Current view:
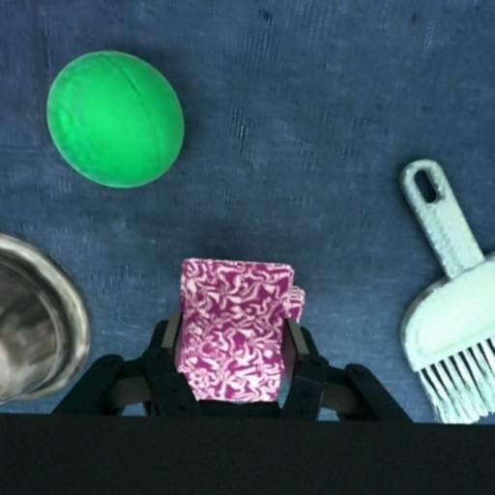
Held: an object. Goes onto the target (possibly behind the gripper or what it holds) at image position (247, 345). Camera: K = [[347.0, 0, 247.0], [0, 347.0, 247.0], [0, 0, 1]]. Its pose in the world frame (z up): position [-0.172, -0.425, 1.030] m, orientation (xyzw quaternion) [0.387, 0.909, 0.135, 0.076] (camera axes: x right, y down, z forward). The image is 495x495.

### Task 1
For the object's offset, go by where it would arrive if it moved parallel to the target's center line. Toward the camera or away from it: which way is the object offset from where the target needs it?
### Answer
Toward

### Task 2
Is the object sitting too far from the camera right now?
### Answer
No

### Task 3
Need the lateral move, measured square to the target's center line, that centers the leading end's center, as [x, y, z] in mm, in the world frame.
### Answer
[14.7, 25.1, 0.0]

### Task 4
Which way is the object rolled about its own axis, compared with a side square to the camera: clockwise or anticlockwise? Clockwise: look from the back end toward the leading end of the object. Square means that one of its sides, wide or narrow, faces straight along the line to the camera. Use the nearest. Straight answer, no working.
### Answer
clockwise

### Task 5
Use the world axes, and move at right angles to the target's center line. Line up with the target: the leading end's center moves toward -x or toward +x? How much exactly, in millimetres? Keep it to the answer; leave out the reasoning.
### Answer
+x, 14.7 mm

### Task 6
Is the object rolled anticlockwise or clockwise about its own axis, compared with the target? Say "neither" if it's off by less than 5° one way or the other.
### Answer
anticlockwise

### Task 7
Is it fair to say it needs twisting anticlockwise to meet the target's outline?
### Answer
No

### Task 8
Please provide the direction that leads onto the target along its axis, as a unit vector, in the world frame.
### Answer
[0.00, 0.00, -1.00]

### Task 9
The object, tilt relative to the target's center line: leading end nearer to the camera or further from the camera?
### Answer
further

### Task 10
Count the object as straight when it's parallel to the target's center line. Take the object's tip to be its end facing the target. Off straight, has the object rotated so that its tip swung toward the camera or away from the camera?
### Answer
Away from the camera

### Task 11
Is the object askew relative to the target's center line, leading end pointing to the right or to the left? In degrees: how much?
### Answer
left, 6°

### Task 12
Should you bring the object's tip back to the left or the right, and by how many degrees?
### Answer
The right, 6°
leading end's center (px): [232, 331]
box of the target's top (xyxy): [195, 279, 305, 403]
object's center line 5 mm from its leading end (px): [232, 335]
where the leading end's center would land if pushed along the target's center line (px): [235, 308]
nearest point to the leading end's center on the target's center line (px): [246, 371]
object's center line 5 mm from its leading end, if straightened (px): [231, 336]
